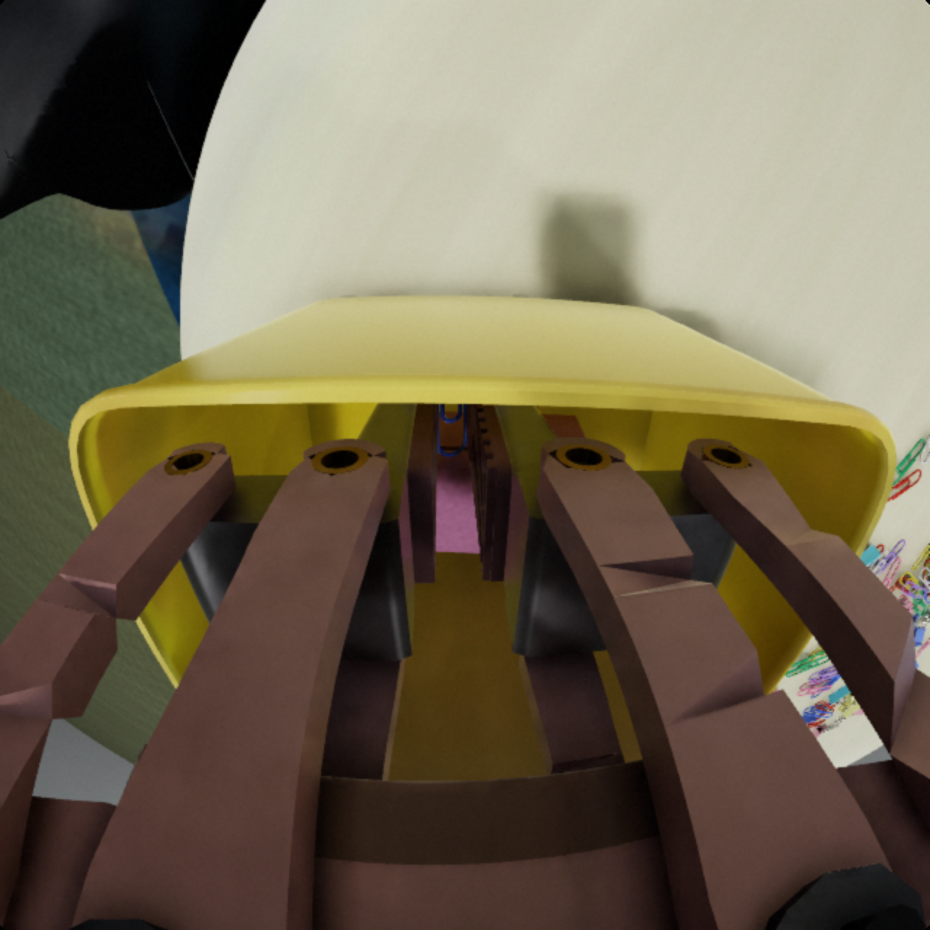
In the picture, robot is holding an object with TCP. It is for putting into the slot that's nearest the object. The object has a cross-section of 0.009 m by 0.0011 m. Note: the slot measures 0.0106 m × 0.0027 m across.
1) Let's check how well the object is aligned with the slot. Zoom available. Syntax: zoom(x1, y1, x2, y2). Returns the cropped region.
zoom(370, 360, 520, 510)
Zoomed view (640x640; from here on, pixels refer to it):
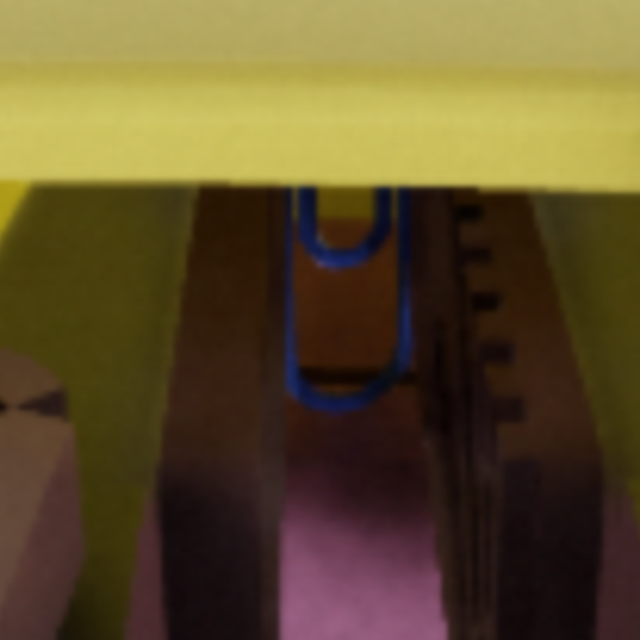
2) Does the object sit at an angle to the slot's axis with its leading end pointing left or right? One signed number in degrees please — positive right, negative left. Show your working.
Leading end at [346, 410]
10 mm back along its center line: [346, 259]
If it were straight, that would be at [345, 259]
The difference has a component of 1.2 px right
At about 17.0 px/mm, that's 1.2 / 17.0 = 0.1 mm
Its back end leans asin(0.1 / 10) = 1° that way, so its leading end points left
=> -1
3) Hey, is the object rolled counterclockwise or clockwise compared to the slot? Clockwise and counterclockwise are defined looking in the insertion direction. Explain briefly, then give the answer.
Across its leading end, its midline runs from [296, 420] to [396, 401]
Matched to the slot, that would run from [293, 409] to [400, 412]
So it's rolled about 26° counterclockwise
=> counterclockwise
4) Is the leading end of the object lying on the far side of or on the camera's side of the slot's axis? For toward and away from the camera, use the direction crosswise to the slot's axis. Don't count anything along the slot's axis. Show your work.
Leading end at [346, 410], slot at [352, 377]
Gap along the axis ≈ 1.3 mm
Pushed straight in, it lands at [347, 429]
Its miss has a component of 52.1 px towards the camera
Scale that way ≈ 7.12 px/mm
Offset = 52.1 / 7.12 = 7.3 mm
=> camera's side
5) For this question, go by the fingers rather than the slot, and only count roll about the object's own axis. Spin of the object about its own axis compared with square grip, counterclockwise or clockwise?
counterclockwise
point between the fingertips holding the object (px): [348, 150]
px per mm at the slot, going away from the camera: 6.8
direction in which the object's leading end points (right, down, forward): [-0.01, 0.88, 0.47]
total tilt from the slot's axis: 0°
